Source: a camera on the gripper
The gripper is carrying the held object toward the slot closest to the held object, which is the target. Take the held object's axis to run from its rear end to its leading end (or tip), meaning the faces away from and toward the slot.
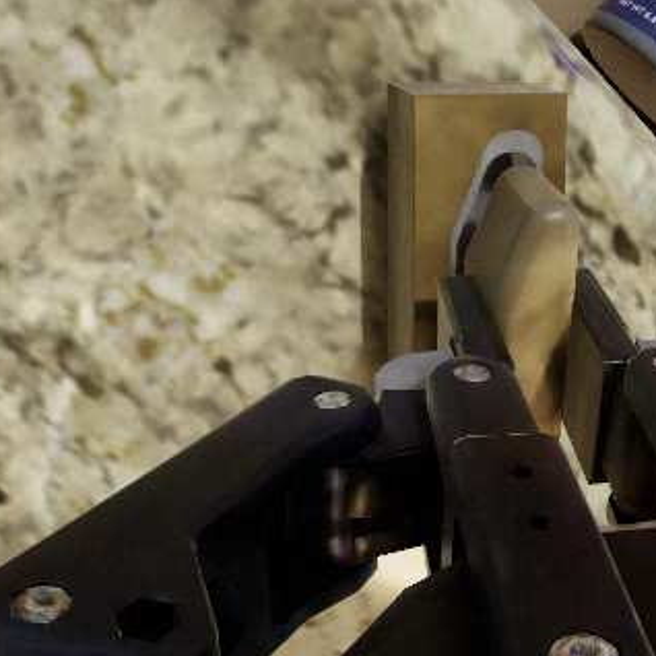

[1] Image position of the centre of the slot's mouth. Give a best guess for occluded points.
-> (493, 300)
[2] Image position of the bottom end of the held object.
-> (495, 306)
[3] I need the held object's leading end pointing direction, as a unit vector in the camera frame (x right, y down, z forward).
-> [-0.03, -0.28, 0.96]
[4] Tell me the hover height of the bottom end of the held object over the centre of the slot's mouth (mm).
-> 3.0 mm
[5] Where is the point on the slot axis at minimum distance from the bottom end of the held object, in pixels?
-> (497, 304)
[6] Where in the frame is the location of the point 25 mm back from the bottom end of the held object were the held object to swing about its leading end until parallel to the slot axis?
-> (534, 351)
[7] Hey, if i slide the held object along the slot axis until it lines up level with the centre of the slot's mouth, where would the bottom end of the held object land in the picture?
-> (491, 301)
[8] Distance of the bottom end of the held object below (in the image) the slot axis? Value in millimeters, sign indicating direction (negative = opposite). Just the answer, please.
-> 0.3
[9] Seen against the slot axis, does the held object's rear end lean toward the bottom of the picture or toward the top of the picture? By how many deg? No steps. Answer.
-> Down, 6°
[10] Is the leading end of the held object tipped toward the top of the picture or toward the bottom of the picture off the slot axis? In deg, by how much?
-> Up, 6°
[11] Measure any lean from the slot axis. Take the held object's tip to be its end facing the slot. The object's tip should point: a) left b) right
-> a
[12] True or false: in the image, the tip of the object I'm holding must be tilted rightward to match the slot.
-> False
